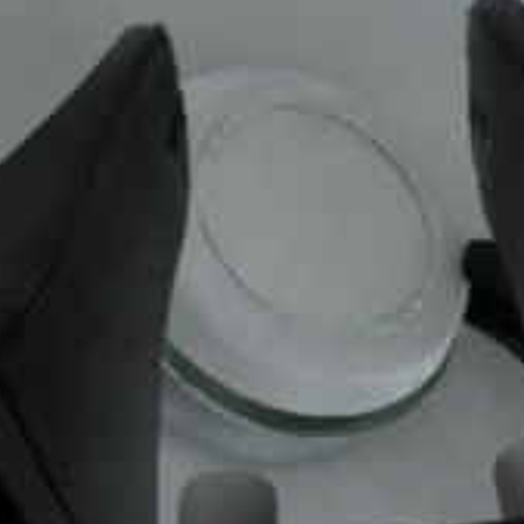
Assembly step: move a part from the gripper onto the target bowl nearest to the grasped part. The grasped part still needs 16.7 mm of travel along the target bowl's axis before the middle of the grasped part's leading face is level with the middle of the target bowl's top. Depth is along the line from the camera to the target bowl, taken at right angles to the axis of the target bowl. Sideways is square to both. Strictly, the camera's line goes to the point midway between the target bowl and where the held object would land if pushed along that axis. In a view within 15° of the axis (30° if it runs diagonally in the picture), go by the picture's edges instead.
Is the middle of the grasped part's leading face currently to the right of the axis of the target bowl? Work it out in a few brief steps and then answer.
Leading end at (298, 233), target bowl at (298, 260)
Gap along the axis ≈ 16.7 mm
Pushed straight on, it lands at (282, 248)
Its miss has a component of 19.2 px to the left
Scale that way ≈ 2.06 px/mm
Offset = 19.2 / 2.06 = 9.3 mm
Answer: no

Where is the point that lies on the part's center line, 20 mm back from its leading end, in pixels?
(319, 213)

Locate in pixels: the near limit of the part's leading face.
(174, 346)

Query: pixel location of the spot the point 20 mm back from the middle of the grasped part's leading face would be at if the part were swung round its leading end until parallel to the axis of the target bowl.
(318, 213)
